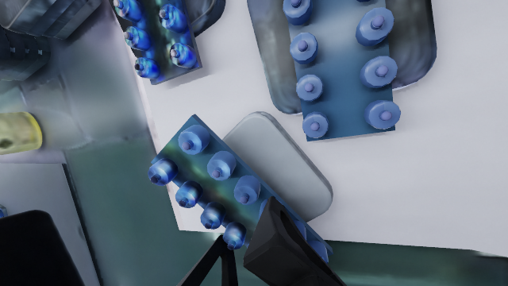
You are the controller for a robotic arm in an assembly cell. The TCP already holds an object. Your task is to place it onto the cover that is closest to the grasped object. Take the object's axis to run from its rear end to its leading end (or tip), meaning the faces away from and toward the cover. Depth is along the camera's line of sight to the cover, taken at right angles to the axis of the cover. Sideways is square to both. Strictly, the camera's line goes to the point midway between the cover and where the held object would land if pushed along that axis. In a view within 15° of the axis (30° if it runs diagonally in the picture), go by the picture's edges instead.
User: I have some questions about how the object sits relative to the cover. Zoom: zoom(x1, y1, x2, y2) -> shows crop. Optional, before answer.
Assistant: zoom(100, 26, 360, 286)
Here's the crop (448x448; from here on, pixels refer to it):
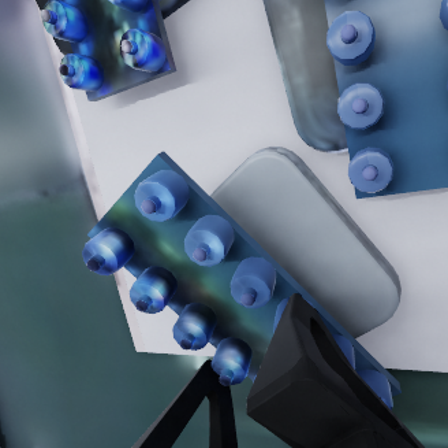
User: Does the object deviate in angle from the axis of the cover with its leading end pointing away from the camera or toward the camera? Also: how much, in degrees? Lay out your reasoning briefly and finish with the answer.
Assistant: Leading end at [248, 306]
20 mm back along its center line: [238, 335]
If it were straight, that would be at [232, 329]
The difference has a component of 1.7 px away from the camera
At about 1.67 px/mm, that's 1.7 / 1.67 = 1.0 mm
Its rear end leans asin(1.0 / 20) = 3° that way, so its leading end points toward the camera
Final answer: toward, 3°
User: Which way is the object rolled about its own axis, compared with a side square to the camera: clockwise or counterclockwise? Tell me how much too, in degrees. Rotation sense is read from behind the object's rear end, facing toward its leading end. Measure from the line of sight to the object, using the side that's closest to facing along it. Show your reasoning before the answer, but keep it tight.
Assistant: Across its leading end, its midline runs from [126, 192] to [351, 403]
Square to the camera, that would run from [100, 254] to [403, 361]
So it's rolled about 30° clockwise
Final answer: clockwise, 30°
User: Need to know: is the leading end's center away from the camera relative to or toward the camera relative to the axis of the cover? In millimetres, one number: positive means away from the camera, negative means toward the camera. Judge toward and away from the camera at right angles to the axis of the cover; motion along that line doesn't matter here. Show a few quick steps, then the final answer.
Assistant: Leading end at [248, 306], cover at [264, 277]
Gap along the axis ≈ 24.5 mm
Pushed straight on, it lands at [264, 285]
Its miss has a component of 6.1 px away from the camera
Scale that way ≈ 1.44 px/mm
Offset = 6.1 / 1.44 = 4.2 mm
Final answer: +4.2
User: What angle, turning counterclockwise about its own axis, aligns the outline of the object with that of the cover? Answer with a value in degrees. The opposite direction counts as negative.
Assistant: +1
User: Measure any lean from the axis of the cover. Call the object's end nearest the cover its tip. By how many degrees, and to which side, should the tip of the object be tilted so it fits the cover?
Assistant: 12° to the right
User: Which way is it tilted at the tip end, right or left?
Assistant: left
